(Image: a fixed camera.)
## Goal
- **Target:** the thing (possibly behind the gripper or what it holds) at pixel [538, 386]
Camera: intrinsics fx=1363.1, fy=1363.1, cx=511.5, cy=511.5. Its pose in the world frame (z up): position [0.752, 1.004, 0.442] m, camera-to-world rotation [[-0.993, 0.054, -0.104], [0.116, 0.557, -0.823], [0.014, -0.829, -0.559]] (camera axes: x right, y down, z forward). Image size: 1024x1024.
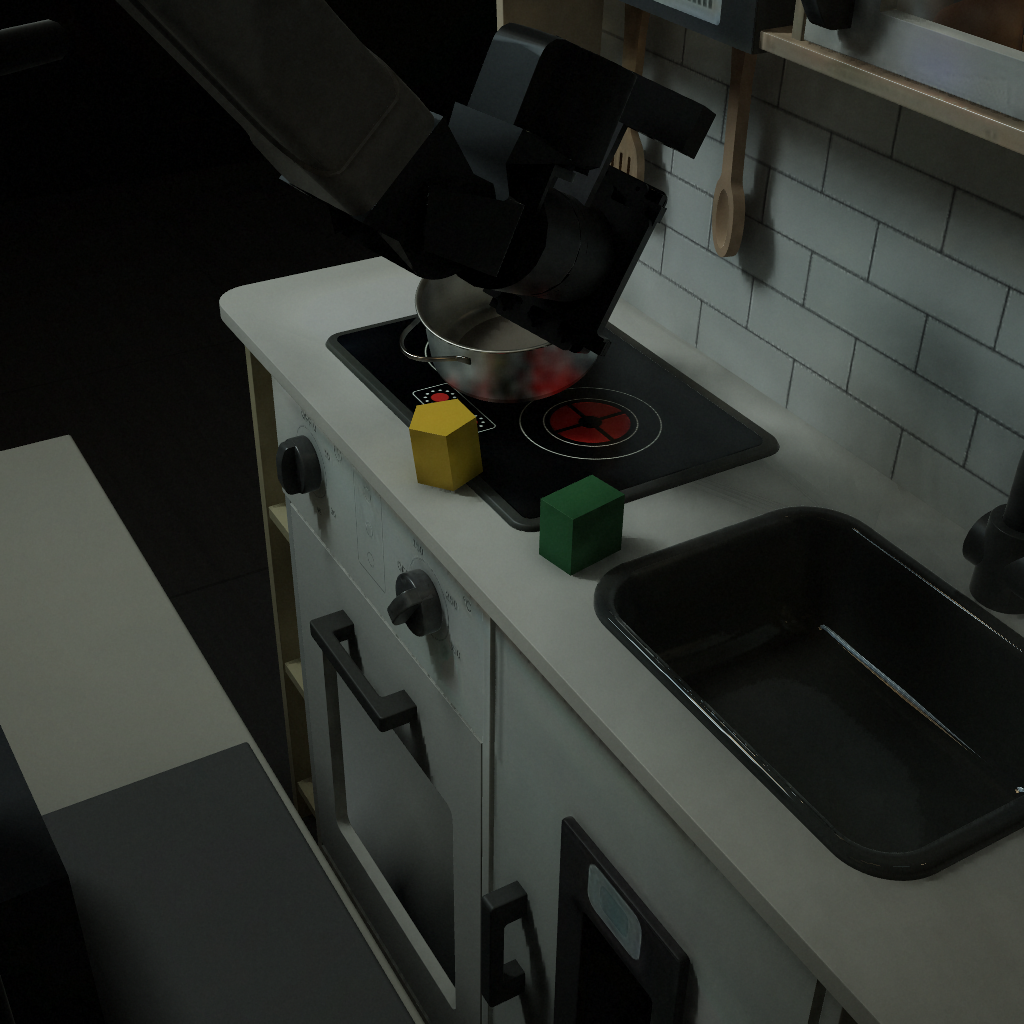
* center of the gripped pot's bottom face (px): (516, 353)
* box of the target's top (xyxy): [333, 285, 769, 520]
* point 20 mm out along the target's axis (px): (538, 359)
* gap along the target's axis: 21 mm
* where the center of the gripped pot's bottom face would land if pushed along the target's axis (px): (516, 381)
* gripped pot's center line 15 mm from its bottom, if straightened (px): (517, 333)
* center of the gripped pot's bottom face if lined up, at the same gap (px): (538, 358)
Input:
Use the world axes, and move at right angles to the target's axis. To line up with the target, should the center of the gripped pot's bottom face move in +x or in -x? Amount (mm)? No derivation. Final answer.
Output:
14 mm -x
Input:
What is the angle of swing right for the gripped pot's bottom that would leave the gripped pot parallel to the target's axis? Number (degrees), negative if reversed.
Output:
-5.5
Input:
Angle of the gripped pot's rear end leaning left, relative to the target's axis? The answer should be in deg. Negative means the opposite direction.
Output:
5.5
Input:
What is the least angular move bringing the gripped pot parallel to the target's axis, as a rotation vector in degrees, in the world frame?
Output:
[11, -7, 0]
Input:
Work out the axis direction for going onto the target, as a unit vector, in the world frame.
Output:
[0.00, 0.00, -1.00]
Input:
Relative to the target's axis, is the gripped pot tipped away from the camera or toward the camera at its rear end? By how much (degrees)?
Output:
12.3 degrees toward
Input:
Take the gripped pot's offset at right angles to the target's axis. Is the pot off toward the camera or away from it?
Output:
away
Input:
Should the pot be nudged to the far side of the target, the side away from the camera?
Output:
No
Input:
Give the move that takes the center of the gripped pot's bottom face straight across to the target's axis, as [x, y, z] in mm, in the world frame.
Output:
[-13.7, 8.0, 0.0]
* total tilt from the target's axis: 13.4 degrees
